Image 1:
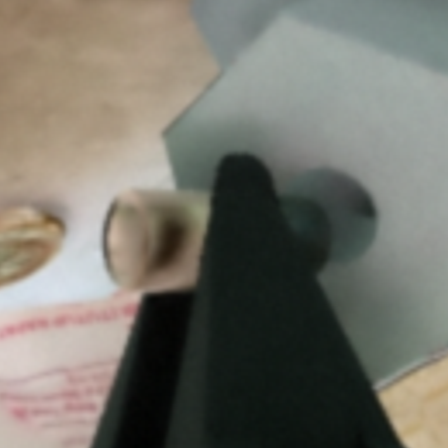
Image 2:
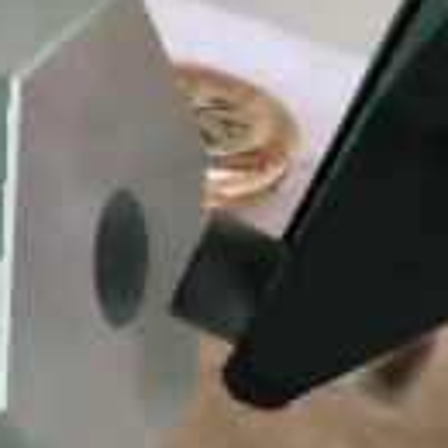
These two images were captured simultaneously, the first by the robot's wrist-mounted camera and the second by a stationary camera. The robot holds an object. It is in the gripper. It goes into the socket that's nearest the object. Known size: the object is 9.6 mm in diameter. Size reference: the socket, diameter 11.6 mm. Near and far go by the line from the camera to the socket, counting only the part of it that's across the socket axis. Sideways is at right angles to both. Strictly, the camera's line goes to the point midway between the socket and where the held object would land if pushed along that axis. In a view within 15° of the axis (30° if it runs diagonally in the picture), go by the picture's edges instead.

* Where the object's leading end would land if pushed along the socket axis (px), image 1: (326, 217)
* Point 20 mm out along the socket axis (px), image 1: (232, 302)

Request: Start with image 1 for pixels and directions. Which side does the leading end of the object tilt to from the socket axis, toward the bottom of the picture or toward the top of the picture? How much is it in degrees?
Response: 31 deg down

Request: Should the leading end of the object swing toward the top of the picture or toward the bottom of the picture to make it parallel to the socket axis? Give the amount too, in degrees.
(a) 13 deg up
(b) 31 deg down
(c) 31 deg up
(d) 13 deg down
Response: c
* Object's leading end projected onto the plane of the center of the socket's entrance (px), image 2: (123, 257)
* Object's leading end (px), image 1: (302, 239)
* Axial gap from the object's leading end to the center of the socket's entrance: 5.9 mm
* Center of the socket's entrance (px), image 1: (328, 216)

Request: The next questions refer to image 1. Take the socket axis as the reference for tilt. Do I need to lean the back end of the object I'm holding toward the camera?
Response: Yes.

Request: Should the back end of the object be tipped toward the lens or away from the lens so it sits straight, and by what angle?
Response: Toward the lens, 4°
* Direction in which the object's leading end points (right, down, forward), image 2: [-0.90, -0.43, -0.12]
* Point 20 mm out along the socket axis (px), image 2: (358, 268)
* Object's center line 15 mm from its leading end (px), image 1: (177, 240)
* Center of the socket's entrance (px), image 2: (122, 258)
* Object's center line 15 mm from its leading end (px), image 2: (355, 340)
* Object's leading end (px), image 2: (190, 260)

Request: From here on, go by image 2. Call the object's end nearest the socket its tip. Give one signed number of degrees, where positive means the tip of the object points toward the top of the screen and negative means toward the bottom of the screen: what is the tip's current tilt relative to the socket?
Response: 23
